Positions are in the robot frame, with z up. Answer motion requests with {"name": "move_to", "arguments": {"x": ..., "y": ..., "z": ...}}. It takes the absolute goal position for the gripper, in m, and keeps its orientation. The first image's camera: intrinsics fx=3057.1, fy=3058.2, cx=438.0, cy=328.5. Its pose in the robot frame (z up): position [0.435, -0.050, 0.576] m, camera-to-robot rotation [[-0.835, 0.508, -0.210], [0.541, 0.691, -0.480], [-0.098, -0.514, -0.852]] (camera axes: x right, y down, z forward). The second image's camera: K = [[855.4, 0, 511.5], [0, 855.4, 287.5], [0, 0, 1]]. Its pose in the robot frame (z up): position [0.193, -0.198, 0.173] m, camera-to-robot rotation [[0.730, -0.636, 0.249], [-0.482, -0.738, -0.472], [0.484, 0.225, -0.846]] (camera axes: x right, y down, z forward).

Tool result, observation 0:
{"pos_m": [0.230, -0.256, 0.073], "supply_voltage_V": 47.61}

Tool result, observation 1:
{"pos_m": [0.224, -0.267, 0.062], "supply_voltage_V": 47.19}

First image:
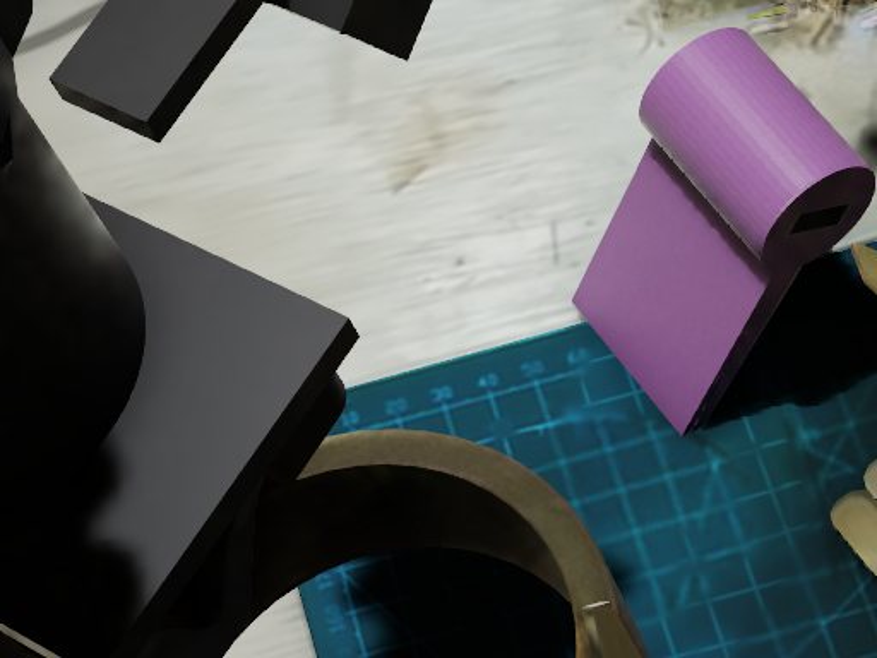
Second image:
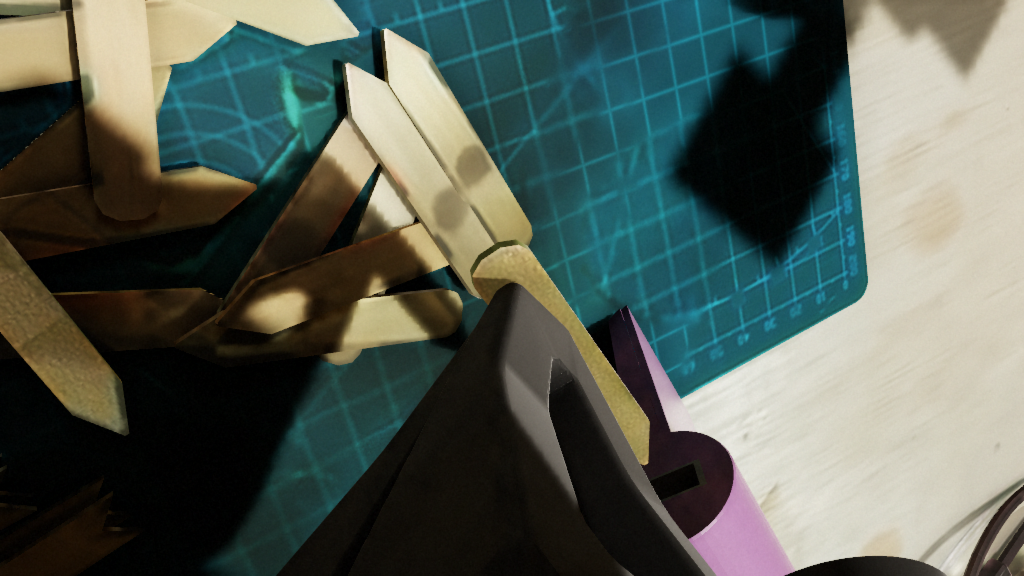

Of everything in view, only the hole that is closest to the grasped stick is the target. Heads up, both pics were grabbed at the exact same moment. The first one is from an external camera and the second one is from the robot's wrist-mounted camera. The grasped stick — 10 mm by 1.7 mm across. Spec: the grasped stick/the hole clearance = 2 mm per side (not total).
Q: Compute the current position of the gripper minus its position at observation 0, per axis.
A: [-0.006, -0.011, -0.011]
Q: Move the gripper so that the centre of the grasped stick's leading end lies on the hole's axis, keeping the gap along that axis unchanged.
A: {"name": "move_to", "arguments": {"x": 0.225, "y": -0.267, "z": 0.060}}
